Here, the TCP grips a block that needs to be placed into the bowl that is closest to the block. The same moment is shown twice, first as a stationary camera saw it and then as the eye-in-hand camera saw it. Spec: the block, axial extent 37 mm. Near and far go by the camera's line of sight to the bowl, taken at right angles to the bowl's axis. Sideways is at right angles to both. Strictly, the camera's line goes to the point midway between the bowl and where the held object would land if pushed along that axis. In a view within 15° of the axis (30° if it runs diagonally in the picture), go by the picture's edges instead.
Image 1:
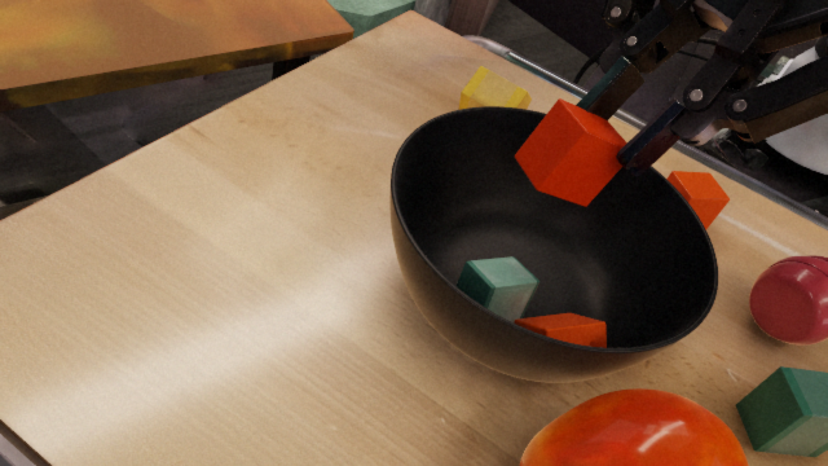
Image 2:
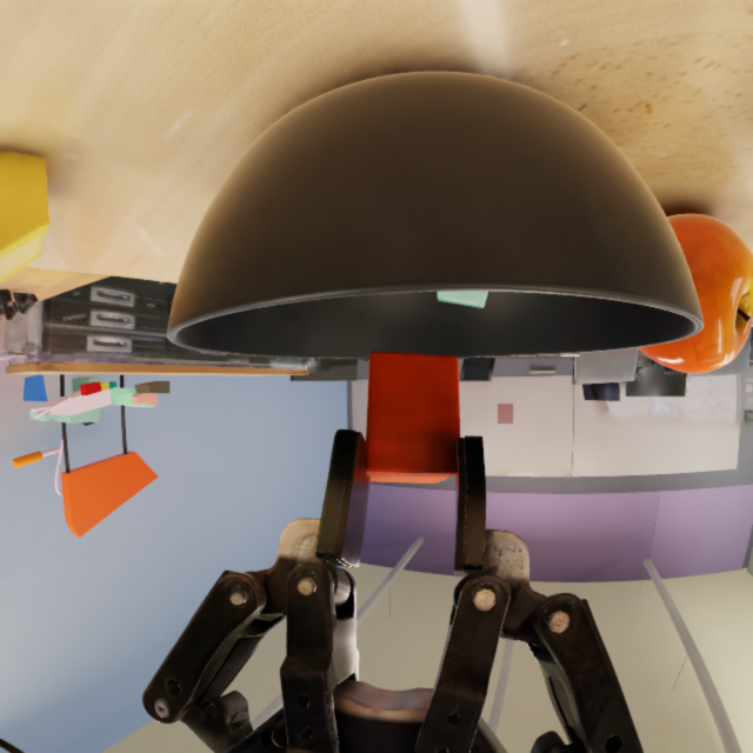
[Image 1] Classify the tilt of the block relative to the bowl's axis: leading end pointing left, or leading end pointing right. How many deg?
12° left
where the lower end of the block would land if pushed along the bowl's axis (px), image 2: (407, 346)
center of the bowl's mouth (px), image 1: (556, 207)
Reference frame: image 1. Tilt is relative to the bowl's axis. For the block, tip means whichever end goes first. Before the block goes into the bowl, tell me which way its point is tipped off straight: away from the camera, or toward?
Toward
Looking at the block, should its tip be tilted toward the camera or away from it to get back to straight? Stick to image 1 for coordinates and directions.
away
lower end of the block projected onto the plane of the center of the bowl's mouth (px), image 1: (542, 195)
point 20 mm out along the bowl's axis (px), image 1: (572, 178)
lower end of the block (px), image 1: (549, 182)
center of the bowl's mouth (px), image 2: (435, 345)
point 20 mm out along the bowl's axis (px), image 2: (436, 403)
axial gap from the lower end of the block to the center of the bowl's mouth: 9.3 mm
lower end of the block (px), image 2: (408, 373)
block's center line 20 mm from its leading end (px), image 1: (575, 151)
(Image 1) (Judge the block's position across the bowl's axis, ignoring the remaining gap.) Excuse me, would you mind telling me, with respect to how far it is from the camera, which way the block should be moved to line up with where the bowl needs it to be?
Nearer the camera
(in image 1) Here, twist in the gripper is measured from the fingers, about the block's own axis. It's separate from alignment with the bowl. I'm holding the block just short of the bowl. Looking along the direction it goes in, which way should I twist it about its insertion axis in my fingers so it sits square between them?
Counterclockwise
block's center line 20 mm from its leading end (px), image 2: (407, 429)
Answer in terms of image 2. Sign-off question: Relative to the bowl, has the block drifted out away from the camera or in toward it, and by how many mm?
Out away from the camera, 2.6 mm
